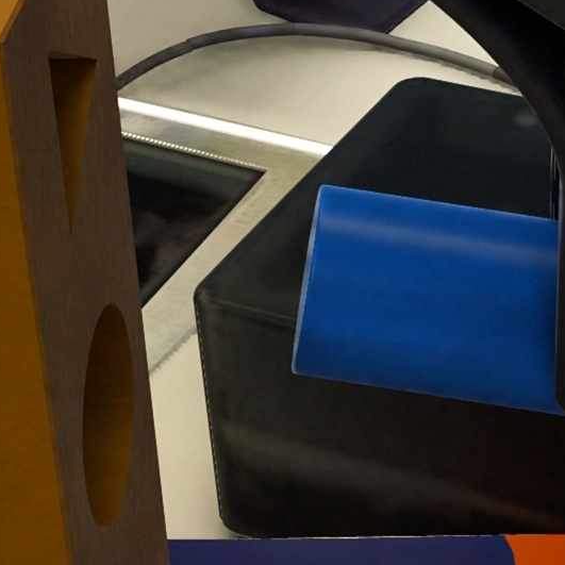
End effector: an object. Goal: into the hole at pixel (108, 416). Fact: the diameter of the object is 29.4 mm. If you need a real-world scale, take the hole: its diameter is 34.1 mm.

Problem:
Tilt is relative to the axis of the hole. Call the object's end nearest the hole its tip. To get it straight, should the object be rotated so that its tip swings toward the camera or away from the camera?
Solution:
Away from the camera
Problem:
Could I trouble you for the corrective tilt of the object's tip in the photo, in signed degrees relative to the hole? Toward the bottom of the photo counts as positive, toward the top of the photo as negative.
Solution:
+7°
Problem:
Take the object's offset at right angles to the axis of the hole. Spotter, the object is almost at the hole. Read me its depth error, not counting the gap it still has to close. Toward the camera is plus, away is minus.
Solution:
-12.2 mm
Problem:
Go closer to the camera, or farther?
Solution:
Closer.
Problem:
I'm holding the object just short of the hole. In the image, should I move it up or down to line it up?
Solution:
down
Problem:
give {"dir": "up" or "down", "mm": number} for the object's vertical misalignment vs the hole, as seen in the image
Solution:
{"dir": "up", "mm": 21.8}
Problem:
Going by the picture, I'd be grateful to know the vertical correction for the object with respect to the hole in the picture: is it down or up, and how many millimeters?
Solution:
Down, 21.8 mm
